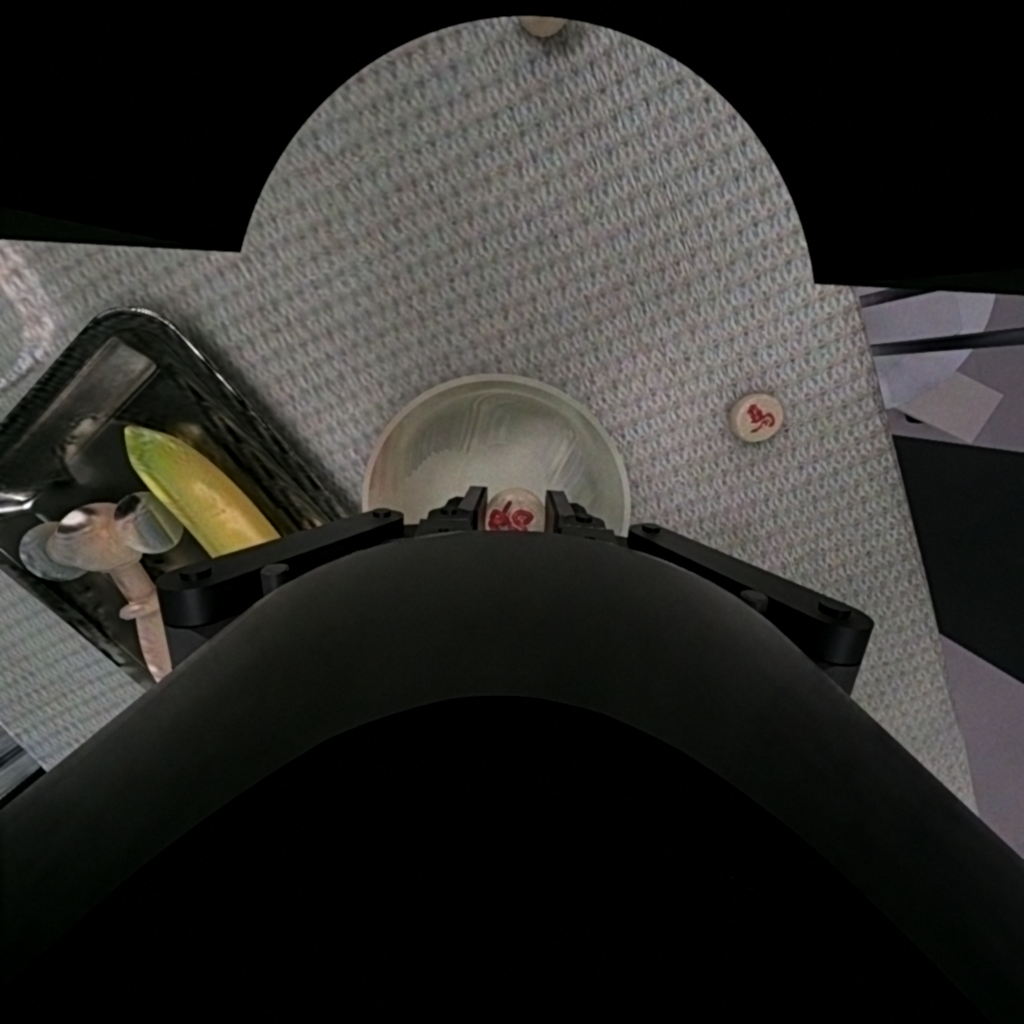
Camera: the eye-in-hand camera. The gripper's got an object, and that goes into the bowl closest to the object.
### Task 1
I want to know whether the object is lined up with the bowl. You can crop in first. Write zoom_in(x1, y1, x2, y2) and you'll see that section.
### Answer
zoom_in(140, 240, 710, 810)
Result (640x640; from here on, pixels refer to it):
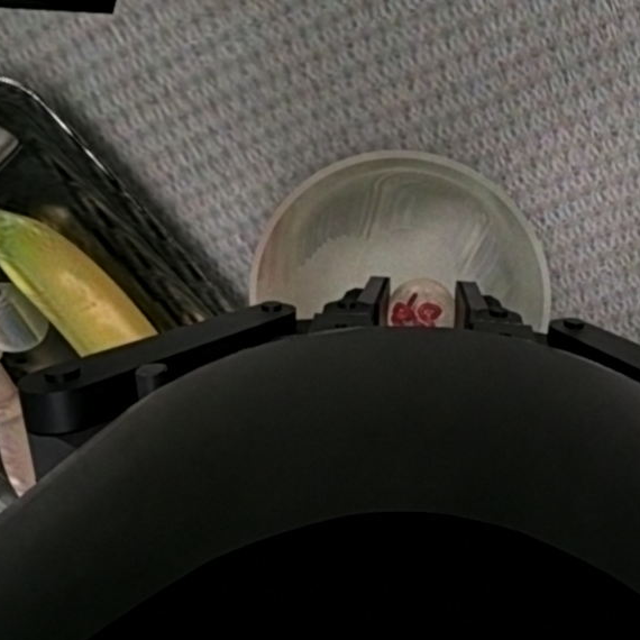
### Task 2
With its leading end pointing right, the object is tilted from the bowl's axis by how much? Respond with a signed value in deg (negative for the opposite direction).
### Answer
-1.2
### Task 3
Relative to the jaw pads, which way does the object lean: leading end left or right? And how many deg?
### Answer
left, 0.2 degrees
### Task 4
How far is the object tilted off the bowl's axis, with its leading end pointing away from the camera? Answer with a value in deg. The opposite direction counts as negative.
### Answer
-3.8
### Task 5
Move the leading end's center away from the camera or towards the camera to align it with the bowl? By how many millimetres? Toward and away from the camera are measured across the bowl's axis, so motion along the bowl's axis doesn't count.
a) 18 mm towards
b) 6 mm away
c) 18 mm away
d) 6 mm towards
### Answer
b
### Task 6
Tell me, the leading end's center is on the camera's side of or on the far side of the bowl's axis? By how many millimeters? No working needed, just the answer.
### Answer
camera's side, 6 mm
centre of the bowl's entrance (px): (399, 307)
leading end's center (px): (421, 307)
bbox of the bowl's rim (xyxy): [256, 158, 542, 433]
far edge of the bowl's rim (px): (380, 432)
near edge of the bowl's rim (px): (420, 160)
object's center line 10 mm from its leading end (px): (421, 318)
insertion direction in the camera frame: [0.03, -0.29, 0.96]
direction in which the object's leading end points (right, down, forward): [0.02, -0.35, 0.94]
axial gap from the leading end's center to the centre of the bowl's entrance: 16 mm
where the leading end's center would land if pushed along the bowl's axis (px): (422, 296)
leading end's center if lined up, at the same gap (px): (396, 320)
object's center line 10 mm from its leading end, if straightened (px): (420, 316)
